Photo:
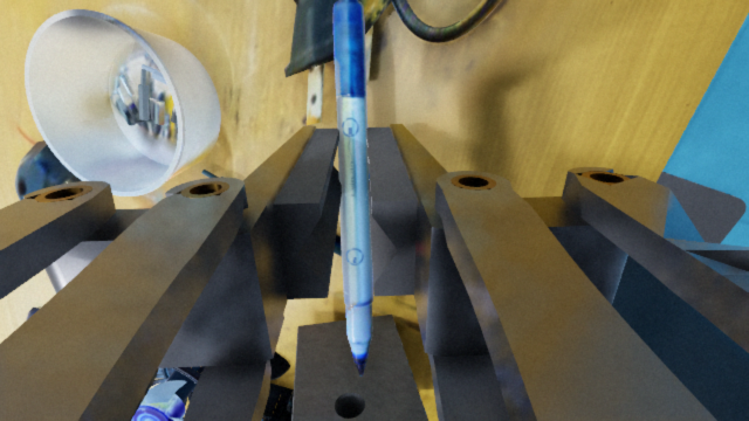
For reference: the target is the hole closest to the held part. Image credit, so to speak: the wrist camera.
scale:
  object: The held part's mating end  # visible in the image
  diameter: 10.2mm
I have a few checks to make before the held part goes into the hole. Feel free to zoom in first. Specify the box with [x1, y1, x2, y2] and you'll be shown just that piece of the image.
[270, 221, 470, 421]
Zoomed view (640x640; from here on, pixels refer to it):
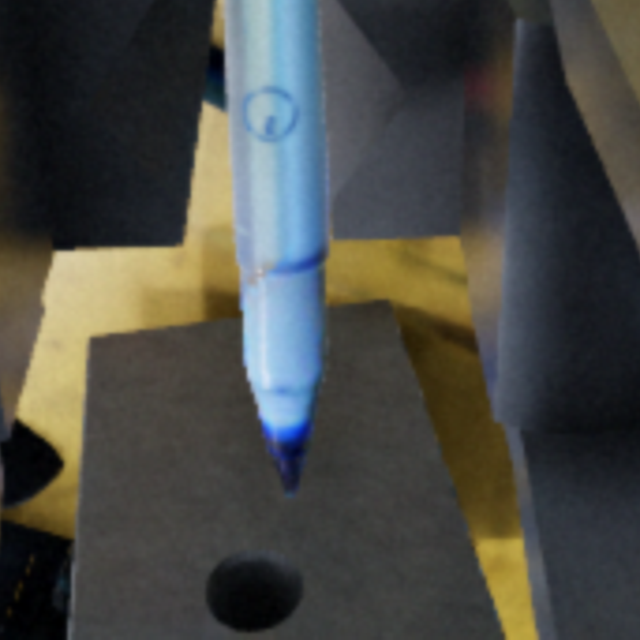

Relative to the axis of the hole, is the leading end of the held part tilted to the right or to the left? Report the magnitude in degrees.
left, 1 degree

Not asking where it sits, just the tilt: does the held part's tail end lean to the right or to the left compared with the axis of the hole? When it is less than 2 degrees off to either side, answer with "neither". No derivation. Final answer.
neither

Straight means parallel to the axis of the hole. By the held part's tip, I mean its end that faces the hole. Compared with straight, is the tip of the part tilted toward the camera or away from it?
The tip is tilted 11° toward the camera.

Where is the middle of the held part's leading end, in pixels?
(291, 496)

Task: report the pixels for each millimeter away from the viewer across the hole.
7.4

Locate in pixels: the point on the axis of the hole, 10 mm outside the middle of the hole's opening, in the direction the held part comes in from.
(249, 520)

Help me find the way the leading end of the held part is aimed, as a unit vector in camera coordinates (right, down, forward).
[0.03, 0.99, 0.15]

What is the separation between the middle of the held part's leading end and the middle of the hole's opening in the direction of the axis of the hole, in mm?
12.0 mm

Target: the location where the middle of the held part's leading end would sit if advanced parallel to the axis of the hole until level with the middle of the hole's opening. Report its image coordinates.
(295, 578)

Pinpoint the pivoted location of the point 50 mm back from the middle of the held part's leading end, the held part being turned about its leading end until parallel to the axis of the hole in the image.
(269, 91)

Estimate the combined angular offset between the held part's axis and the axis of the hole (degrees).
11 degrees
